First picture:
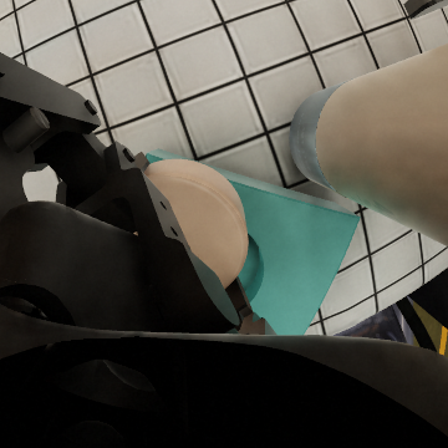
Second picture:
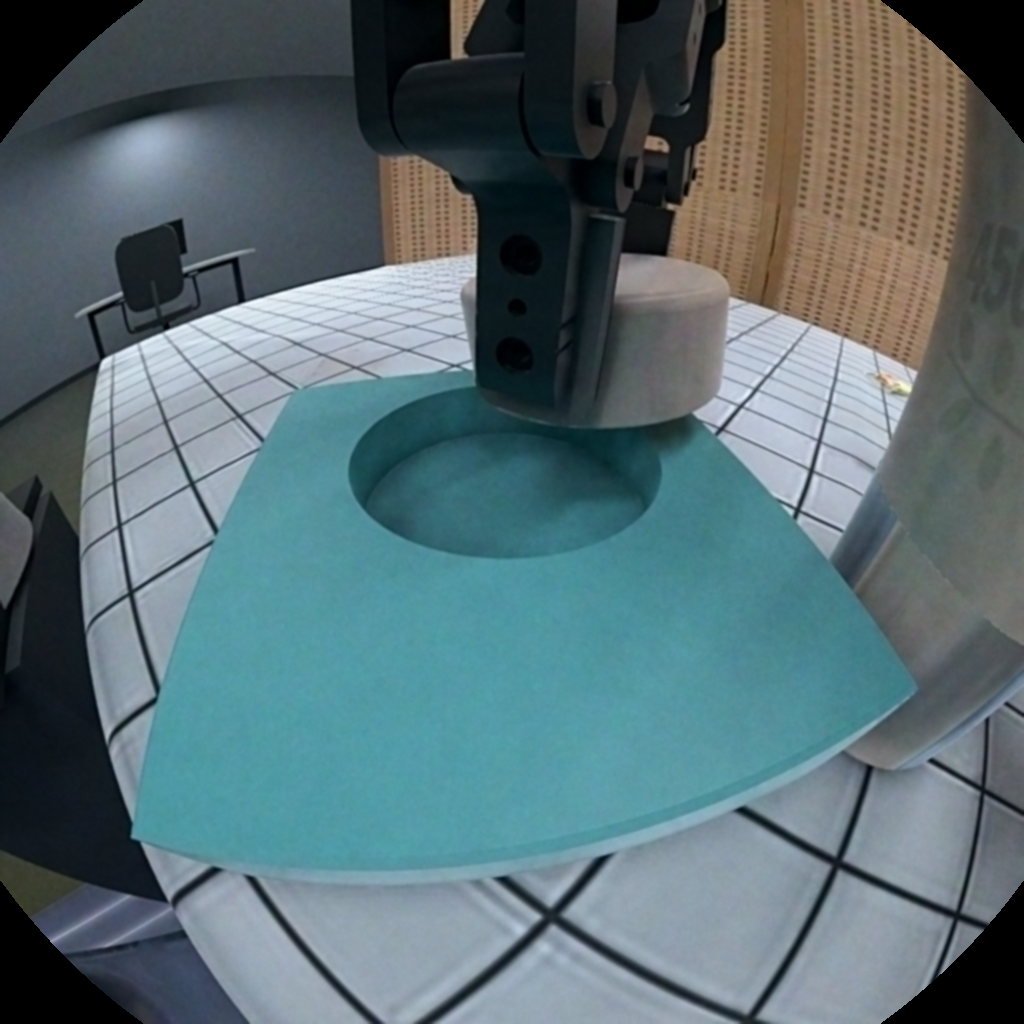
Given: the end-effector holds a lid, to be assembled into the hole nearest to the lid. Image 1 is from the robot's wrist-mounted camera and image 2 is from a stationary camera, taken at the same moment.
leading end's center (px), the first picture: (178, 221)
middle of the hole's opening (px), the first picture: (201, 274)
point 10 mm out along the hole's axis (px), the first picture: (201, 282)
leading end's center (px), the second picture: (598, 368)
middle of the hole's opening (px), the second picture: (505, 445)
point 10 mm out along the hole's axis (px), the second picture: (505, 403)
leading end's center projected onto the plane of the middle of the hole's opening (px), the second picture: (594, 398)
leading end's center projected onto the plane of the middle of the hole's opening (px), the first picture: (180, 216)
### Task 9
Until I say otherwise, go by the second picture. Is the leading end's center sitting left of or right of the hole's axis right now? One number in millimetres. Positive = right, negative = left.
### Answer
20.5
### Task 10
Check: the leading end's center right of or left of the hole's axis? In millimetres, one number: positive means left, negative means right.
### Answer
-20.5
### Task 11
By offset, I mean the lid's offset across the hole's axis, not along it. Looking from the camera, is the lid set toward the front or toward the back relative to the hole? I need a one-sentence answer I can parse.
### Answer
It is set toward the back.
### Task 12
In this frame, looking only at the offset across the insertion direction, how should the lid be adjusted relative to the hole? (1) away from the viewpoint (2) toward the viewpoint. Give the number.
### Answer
2
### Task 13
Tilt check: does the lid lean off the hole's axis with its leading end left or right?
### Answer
right
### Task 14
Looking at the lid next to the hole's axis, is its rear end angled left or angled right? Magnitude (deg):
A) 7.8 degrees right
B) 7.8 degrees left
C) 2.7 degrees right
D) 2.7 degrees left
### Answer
B
